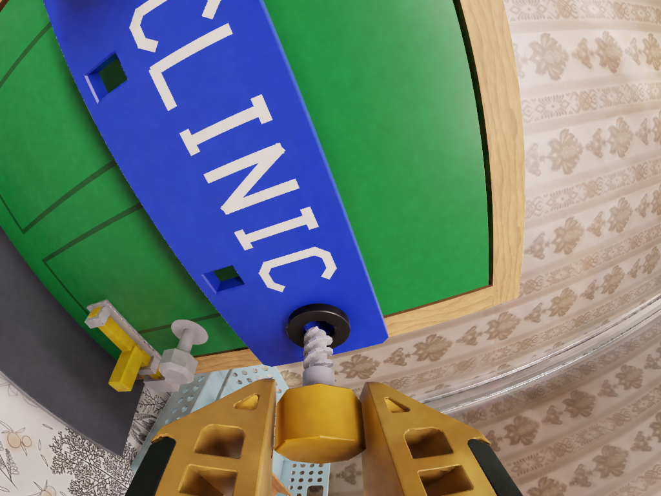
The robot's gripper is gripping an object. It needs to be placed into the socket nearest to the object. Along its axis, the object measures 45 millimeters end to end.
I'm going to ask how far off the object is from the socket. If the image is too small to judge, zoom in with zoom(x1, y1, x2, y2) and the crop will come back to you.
zoom(260, 300, 400, 440)
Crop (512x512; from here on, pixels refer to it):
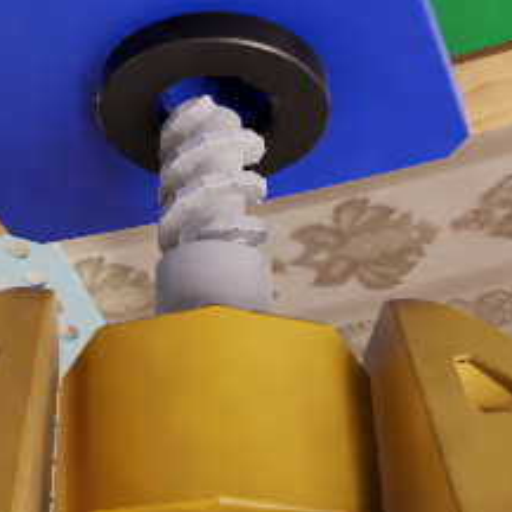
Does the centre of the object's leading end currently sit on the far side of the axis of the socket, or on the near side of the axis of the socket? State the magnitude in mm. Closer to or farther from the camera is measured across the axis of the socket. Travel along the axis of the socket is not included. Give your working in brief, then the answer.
Leading end at (211, 122), socket at (213, 118)
Gap along the axis ≈ 2.7 mm
Pushed straight in, it lands at (211, 101)
Its miss has a component of 16.7 px to the near side
Scale that way ≈ 6.21 px/mm
Offset = 16.7 / 6.21 = 2.7 mm
Answer: 2.7 mm to the near side
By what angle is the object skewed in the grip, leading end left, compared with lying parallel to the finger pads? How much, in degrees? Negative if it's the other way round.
0
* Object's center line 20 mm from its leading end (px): (213, 294)
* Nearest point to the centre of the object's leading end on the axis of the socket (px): (213, 138)
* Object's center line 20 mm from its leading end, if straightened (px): (211, 294)
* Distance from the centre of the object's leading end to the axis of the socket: 2.7 mm
